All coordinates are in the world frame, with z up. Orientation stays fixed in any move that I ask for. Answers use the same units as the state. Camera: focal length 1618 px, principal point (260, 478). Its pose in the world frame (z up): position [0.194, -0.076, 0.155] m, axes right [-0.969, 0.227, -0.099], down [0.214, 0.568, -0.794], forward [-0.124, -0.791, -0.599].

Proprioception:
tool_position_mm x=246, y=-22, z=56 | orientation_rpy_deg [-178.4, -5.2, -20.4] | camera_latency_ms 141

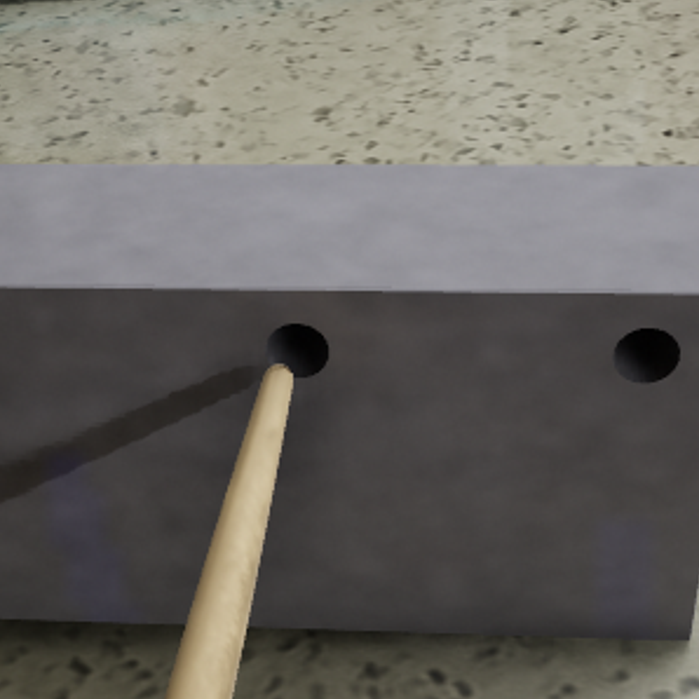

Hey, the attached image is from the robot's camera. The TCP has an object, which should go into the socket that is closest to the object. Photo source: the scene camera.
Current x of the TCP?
246 mm

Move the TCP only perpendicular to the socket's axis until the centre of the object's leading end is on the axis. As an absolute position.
x=244, y=-21, z=57
